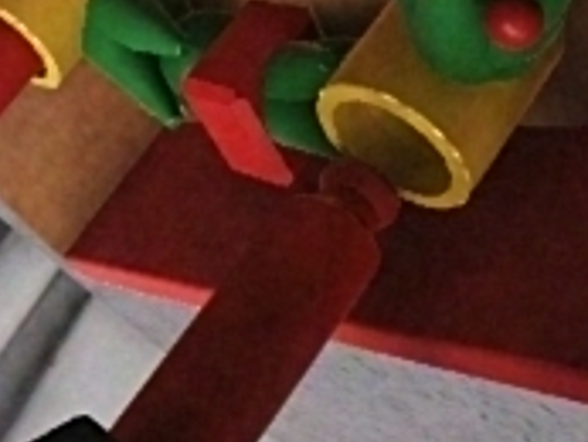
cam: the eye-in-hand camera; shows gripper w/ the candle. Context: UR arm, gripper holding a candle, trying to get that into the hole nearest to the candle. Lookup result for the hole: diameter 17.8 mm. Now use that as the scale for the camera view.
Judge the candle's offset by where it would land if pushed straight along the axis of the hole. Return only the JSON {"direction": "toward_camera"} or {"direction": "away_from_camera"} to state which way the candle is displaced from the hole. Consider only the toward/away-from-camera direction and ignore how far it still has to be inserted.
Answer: {"direction": "away_from_camera"}

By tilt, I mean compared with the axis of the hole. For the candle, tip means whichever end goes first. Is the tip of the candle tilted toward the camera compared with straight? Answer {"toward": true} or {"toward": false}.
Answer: {"toward": false}

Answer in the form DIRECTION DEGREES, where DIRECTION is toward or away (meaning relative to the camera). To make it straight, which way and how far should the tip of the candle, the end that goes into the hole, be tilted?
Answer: toward 8

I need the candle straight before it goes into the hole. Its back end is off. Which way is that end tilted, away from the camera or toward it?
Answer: Toward the camera.
